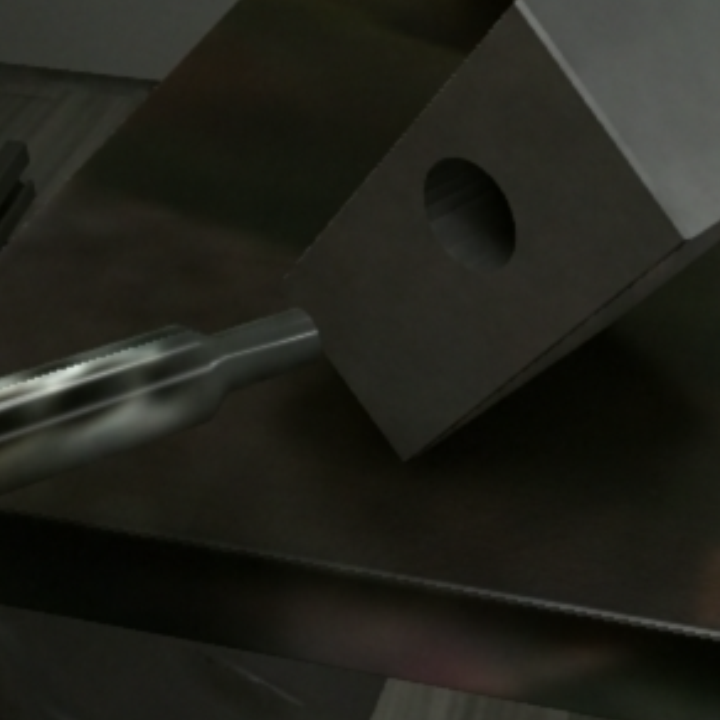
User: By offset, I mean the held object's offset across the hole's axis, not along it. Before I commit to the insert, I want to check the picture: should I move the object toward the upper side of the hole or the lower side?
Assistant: Move it toward the upper side in the picture.
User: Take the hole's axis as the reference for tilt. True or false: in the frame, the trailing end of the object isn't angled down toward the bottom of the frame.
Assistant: True
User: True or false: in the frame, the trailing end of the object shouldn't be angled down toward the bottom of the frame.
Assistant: False
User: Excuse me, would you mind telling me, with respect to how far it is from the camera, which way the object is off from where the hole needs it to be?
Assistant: Too near the camera
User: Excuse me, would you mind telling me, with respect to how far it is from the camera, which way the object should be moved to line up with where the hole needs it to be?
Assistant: Farther from the camera
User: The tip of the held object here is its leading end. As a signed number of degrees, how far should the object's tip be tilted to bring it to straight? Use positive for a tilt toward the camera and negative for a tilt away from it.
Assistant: -6°
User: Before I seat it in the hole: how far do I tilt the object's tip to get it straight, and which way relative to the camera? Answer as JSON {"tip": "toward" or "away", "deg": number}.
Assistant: {"tip": "away", "deg": 6}
